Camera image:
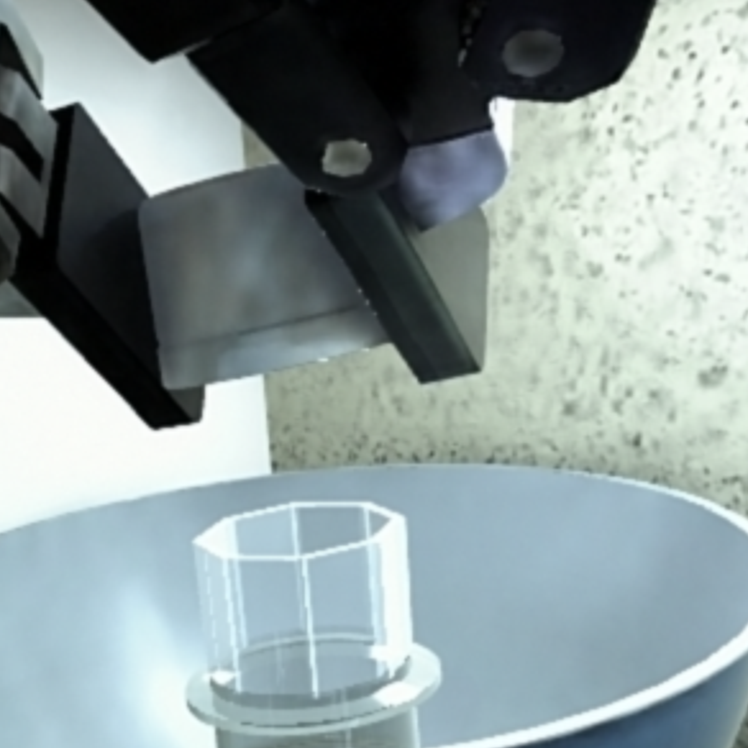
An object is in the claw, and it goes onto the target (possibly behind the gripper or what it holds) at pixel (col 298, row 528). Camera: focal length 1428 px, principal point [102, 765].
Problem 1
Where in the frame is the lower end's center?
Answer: [292, 359]

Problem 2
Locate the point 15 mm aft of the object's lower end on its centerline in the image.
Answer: [270, 230]

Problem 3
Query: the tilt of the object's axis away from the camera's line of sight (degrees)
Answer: 87

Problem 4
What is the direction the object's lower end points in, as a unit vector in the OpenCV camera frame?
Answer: [0.21, 0.93, 0.30]

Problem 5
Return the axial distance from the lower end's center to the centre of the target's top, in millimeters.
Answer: 20.4

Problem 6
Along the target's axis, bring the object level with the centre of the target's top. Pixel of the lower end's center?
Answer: [305, 523]

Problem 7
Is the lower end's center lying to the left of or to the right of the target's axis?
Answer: right

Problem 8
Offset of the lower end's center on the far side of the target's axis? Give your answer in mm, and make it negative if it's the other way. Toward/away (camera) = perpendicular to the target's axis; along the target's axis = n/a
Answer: 1.9

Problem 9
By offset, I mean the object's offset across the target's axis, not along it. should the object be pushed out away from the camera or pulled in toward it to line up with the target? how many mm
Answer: pulled in toward the camera, 1.9 mm

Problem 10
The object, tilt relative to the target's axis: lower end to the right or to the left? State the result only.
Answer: right

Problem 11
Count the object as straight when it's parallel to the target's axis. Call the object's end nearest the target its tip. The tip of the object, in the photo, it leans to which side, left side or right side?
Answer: right

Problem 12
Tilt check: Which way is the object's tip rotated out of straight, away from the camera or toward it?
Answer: The tip is rotated 5° toward the camera.

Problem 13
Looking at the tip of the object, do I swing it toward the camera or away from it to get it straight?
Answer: Away
